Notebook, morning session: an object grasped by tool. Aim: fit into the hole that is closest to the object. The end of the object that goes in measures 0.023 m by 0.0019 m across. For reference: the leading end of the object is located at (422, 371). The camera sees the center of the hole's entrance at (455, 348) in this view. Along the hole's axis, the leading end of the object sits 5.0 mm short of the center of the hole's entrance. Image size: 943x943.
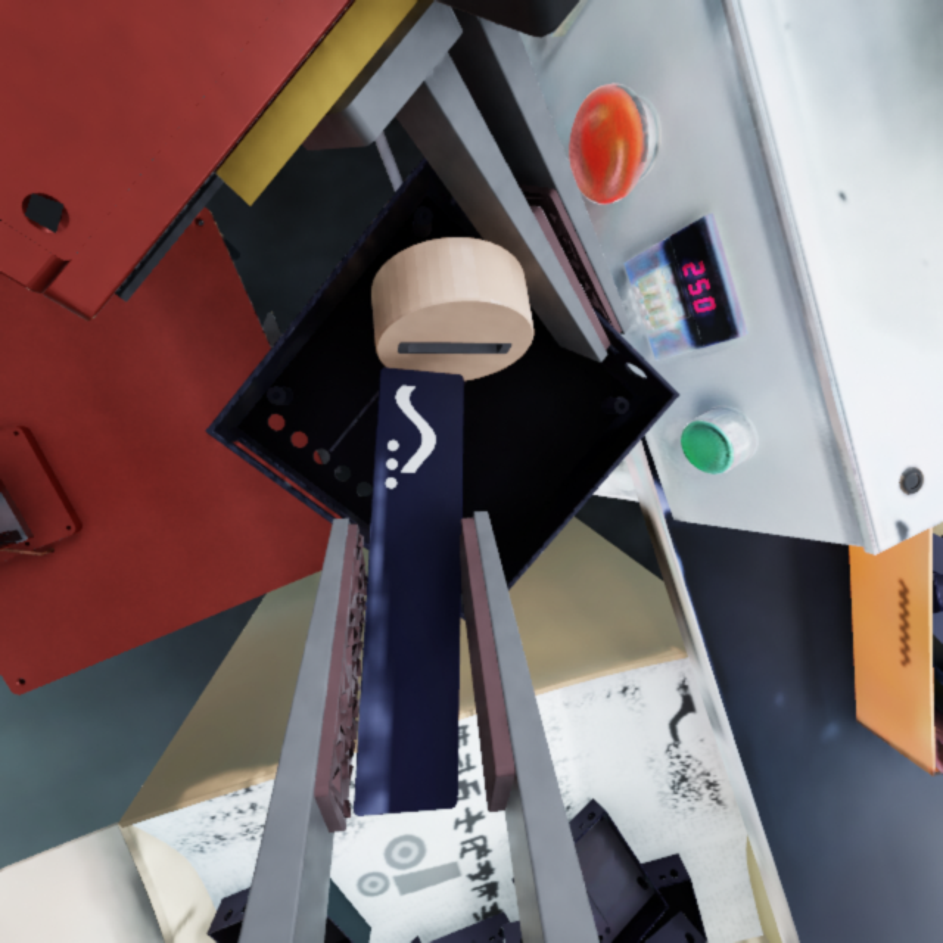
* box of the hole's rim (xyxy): [407, 342, 503, 353]
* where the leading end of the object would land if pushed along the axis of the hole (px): (420, 355)
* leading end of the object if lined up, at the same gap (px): (458, 364)
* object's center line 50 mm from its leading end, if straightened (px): (442, 553)
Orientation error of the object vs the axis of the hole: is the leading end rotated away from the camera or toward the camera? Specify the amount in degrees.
toward, 1°
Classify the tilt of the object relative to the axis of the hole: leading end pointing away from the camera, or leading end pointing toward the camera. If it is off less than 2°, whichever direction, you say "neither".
neither
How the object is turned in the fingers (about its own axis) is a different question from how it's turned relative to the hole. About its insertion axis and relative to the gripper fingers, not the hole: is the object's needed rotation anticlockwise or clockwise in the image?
anticlockwise
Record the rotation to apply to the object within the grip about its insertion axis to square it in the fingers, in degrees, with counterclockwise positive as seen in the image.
+5°
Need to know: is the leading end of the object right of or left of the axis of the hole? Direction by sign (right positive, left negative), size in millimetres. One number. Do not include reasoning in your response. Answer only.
-9.9
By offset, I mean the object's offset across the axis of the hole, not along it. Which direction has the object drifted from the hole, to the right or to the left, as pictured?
It has drifted to the left.
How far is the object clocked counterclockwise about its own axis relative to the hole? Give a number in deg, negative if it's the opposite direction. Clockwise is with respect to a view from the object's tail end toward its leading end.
2
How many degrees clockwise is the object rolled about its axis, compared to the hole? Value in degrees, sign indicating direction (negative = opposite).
-2
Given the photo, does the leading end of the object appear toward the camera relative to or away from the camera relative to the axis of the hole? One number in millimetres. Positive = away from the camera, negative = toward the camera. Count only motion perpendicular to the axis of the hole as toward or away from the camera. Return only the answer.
1.9
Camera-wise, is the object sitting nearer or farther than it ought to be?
farther
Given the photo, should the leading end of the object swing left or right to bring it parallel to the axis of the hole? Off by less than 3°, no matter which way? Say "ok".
left
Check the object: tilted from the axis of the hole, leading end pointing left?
no
